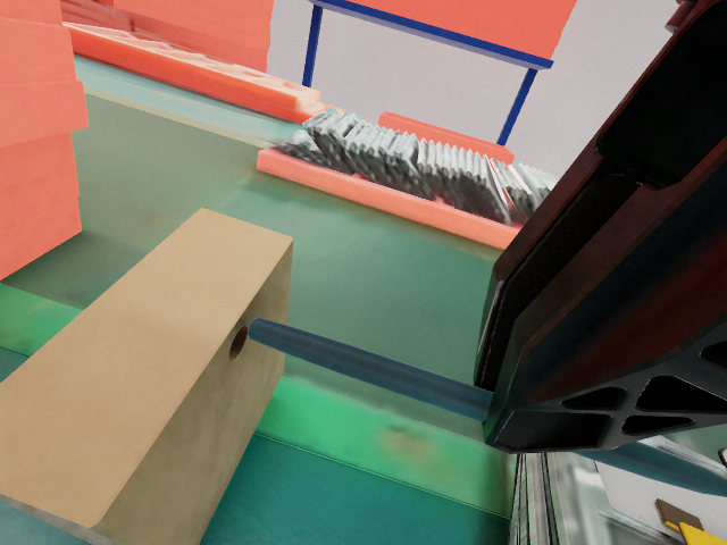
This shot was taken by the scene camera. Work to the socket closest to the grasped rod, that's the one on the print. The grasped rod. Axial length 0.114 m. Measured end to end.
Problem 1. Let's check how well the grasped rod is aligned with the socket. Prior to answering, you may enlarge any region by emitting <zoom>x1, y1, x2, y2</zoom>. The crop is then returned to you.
<zoom>210, 230, 390, 410</zoom>
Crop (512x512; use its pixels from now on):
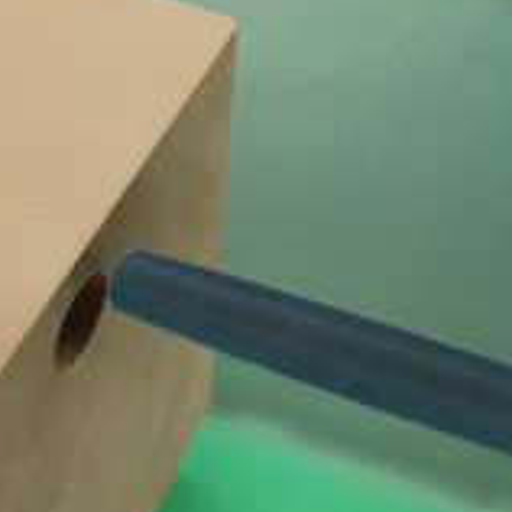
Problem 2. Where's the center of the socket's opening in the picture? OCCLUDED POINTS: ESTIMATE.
(81, 321)
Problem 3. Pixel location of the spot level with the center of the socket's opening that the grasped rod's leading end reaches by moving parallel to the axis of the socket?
(84, 264)
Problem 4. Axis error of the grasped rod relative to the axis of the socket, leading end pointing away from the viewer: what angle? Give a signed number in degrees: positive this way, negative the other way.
-2
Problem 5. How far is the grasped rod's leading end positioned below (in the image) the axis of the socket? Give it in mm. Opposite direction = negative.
-4.2
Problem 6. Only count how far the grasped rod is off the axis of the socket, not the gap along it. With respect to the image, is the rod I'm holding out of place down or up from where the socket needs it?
up
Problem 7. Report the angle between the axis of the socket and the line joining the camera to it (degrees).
72 degrees
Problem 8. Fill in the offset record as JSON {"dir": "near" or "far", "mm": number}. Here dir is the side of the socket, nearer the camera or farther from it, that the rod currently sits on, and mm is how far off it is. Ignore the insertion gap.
{"dir": "near", "mm": 4.9}
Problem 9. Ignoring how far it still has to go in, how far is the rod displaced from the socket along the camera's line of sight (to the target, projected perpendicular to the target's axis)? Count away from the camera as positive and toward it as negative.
-4.9 mm
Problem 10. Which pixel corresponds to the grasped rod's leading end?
(116, 275)
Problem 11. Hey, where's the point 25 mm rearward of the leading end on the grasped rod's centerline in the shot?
(420, 378)
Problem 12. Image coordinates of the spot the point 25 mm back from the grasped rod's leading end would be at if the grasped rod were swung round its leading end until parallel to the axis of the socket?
(420, 380)
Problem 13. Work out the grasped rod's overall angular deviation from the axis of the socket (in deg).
2 degrees
